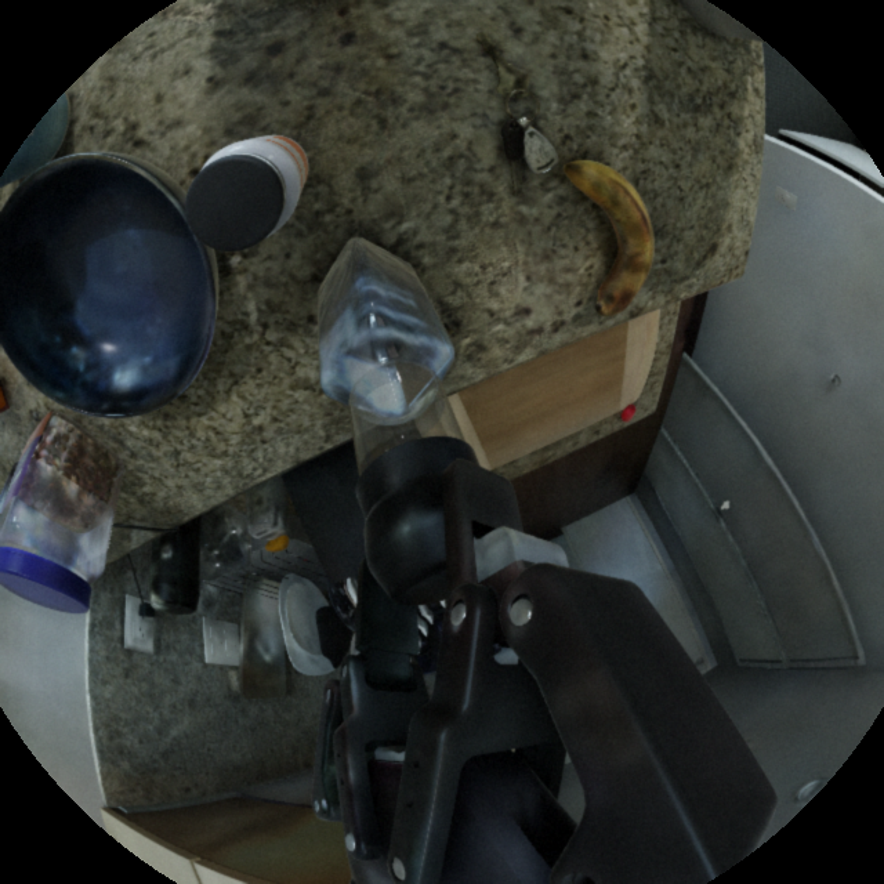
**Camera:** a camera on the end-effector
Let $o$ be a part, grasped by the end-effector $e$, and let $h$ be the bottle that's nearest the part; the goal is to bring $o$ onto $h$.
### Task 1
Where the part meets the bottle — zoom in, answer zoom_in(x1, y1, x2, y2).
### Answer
zoom_in(300, 340, 520, 560)
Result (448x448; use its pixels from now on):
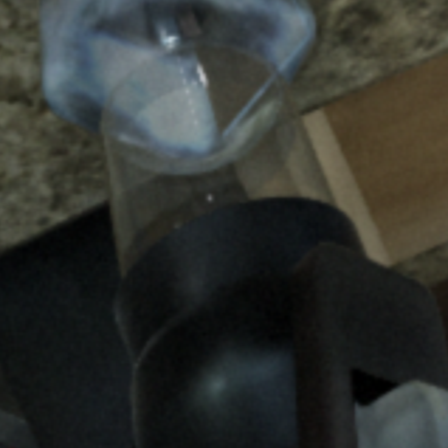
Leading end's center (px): [240, 284]
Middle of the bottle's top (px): [236, 263]
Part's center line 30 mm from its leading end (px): [296, 427]
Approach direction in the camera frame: [-0.27, -0.76, 0.59]
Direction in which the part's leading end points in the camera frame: [-0.34, -0.73, 0.59]
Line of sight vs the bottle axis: 57 deg
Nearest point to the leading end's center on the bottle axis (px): [243, 290]
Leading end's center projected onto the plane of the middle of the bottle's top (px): [232, 257]
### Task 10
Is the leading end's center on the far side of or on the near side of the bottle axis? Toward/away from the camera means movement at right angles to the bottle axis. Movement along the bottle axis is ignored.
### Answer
Near side
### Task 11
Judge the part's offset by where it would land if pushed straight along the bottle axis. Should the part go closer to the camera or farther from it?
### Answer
Farther
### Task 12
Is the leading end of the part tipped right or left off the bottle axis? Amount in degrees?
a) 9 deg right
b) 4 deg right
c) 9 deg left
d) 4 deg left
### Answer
d
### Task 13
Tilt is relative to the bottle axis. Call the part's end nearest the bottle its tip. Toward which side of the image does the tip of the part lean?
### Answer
Left
